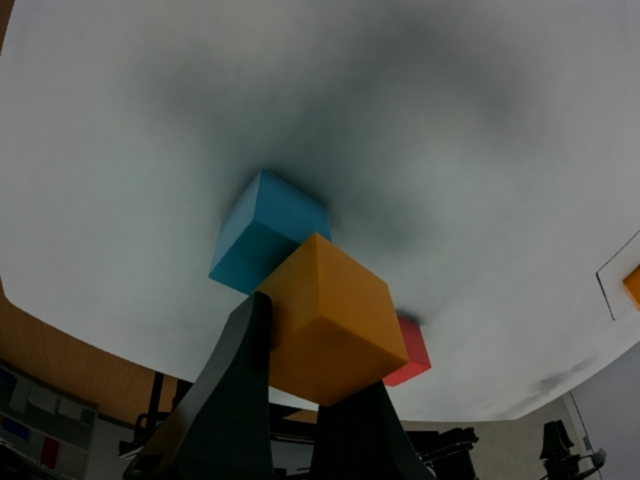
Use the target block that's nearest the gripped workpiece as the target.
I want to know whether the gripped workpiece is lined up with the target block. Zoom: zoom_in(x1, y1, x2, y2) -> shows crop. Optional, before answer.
zoom_in(140, 140, 480, 480)
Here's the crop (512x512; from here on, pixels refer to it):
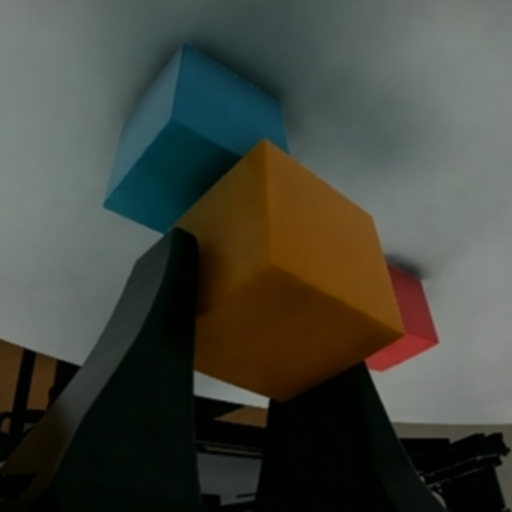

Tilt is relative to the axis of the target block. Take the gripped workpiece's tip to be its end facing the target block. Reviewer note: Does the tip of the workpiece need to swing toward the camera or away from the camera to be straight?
The tip needs to swing 7° toward the camera.

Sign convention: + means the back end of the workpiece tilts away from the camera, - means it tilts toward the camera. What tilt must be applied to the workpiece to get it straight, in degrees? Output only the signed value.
+7

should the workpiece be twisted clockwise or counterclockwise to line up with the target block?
counterclockwise

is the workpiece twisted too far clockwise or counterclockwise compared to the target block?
clockwise

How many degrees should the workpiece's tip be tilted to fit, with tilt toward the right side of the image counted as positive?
-2°

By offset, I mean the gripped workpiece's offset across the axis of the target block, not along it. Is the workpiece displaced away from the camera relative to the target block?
Yes

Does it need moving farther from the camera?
No.

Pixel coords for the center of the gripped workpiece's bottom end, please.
[270, 223]

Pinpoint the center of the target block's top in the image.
[194, 198]

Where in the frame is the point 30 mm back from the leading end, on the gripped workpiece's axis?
[275, 312]

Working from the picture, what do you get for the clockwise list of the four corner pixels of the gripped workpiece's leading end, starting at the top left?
[167, 228], [264, 134], [373, 215], [274, 288]

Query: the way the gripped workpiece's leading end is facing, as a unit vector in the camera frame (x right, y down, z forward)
[-0.04, -0.56, 0.83]

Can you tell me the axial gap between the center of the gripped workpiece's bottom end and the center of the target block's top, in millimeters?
8.4 mm

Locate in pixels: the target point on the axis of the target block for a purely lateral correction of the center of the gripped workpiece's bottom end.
[193, 221]

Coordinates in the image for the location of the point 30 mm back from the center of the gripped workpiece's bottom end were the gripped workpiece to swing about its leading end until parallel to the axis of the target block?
[280, 321]

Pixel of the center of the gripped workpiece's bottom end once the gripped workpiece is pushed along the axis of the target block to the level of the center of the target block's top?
[268, 200]

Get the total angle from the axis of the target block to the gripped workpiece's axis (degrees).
8 degrees
